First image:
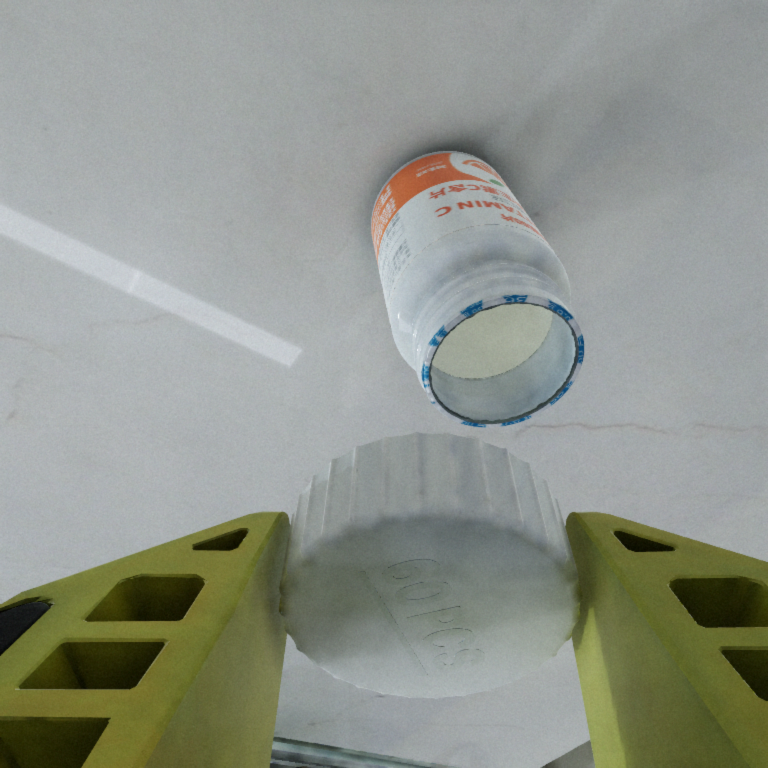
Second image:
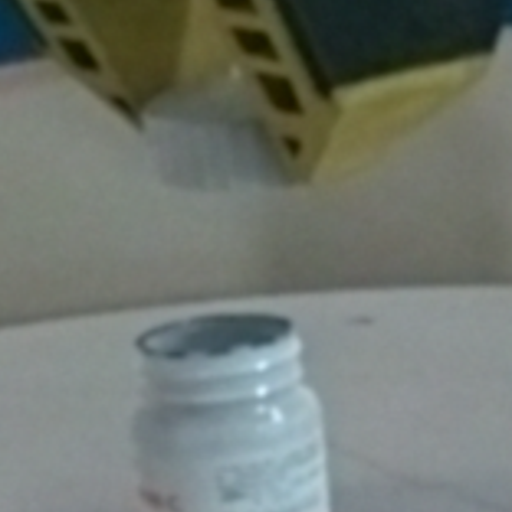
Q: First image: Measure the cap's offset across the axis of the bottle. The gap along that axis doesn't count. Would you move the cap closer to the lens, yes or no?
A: No
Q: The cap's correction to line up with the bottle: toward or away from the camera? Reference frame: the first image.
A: Away
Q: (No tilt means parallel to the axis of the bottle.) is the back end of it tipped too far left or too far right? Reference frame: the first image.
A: left
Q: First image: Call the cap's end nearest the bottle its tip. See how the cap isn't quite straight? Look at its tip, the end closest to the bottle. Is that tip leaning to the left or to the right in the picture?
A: Right
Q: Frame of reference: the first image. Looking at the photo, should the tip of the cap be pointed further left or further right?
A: It should be pointed further left.
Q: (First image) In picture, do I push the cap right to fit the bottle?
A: Yes
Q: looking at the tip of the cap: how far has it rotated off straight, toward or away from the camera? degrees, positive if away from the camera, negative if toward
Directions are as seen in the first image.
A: +6.7°
